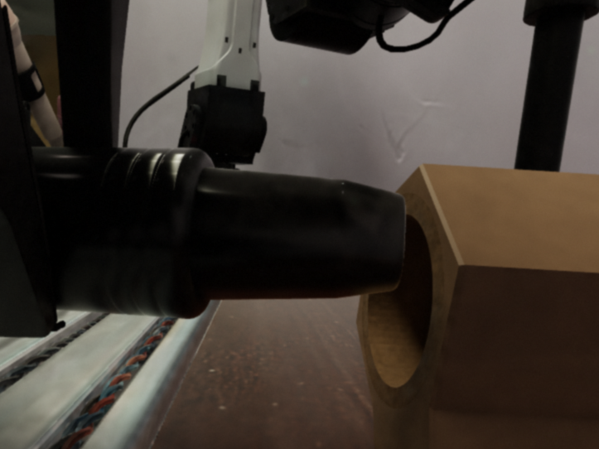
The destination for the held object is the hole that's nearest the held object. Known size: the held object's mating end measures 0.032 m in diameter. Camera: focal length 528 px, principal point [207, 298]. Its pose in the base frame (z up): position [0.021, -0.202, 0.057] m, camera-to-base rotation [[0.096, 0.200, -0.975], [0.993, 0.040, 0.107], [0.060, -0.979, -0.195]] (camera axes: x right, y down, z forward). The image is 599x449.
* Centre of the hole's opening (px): [395, 300]
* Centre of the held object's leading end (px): [400, 243]
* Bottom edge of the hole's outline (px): [387, 385]
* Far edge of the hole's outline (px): [368, 295]
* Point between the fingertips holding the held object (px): [56, 268]
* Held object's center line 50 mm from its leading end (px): [131, 232]
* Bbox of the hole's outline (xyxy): [367, 214, 432, 387]
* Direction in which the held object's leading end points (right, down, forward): [0.97, 0.06, -0.22]
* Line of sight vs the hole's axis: 70°
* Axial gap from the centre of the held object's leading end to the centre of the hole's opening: 4.5 mm
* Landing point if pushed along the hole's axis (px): [425, 244]

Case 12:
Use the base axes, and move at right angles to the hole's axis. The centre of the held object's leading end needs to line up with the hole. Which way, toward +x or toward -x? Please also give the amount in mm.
-x, 11.0 mm

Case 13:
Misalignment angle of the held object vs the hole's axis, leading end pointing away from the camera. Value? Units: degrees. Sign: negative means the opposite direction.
-13

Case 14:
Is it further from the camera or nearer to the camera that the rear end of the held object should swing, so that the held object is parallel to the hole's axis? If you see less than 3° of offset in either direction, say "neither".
Nearer

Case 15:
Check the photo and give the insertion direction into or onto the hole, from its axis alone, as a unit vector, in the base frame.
[0.10, 1.00, 0.00]

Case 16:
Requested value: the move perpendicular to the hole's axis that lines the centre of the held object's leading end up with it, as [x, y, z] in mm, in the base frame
[-11.0, 1.1, -12.2]

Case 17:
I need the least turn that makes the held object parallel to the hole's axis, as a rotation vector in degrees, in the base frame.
[-2, 0, 13]

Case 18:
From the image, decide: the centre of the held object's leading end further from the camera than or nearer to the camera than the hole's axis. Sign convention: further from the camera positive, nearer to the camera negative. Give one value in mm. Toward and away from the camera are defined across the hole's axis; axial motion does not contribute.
-12.5

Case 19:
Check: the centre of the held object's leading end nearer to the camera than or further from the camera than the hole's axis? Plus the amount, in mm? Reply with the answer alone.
Nearer, 12.5 mm

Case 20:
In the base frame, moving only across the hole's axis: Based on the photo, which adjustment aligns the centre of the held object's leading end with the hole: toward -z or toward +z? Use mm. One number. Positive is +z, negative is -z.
-12.2
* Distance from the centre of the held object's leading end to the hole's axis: 16.5 mm
